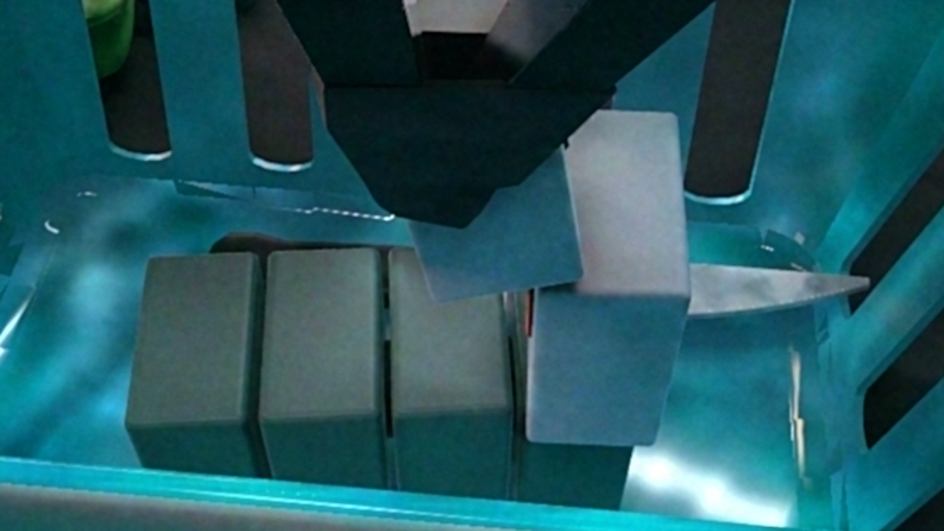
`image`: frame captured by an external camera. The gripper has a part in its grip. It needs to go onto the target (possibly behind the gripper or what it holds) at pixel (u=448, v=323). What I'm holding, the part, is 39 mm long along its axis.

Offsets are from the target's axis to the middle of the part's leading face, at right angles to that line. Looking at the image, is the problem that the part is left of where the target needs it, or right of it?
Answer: It's right of it.
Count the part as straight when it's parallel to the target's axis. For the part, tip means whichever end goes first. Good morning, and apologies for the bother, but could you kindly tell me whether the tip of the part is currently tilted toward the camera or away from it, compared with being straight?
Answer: Toward
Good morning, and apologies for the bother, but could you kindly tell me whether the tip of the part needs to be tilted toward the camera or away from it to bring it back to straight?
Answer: Away
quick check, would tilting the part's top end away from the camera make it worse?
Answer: yes
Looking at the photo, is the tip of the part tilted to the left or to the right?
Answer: To the right.
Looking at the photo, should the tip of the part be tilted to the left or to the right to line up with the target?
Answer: To the left.
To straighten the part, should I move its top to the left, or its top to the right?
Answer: Top to the right
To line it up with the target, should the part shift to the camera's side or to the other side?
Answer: the other side
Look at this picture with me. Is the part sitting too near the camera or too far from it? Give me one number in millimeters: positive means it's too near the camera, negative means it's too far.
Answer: +6.7 mm
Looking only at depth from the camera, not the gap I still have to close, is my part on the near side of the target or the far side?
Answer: It's on the near side.
